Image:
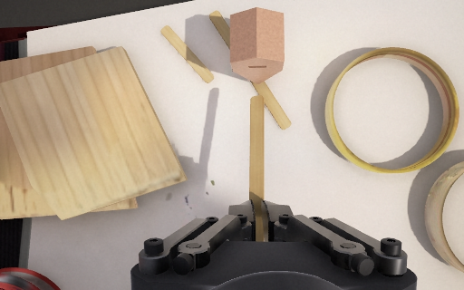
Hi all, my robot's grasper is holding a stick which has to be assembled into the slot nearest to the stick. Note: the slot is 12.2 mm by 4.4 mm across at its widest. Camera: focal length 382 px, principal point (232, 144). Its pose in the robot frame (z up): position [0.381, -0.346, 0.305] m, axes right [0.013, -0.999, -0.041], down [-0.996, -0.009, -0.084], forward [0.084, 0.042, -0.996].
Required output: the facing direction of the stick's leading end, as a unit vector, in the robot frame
[0.98, 0.00, -0.18]

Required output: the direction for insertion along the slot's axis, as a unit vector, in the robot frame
[1.00, 0.01, 0.00]

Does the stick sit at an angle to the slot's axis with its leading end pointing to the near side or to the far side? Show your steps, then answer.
If it were straight, the stick would be seen about 78° from end-on
It's seen about 68° from end-on
Its tail end leans 78 - 68 = 10° to the near side, so its leading end points to the far side
Final answer: Far side
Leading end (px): (257, 96)
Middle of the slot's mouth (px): (257, 66)
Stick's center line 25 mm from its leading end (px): (257, 131)
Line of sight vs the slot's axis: 74°
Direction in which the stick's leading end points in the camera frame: [0.02, -0.97, 0.26]

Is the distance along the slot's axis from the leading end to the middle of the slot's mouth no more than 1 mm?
No
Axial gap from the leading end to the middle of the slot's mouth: 20.0 mm
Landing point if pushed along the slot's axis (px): (257, 66)
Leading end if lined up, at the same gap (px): (257, 96)
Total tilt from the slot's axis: 10°
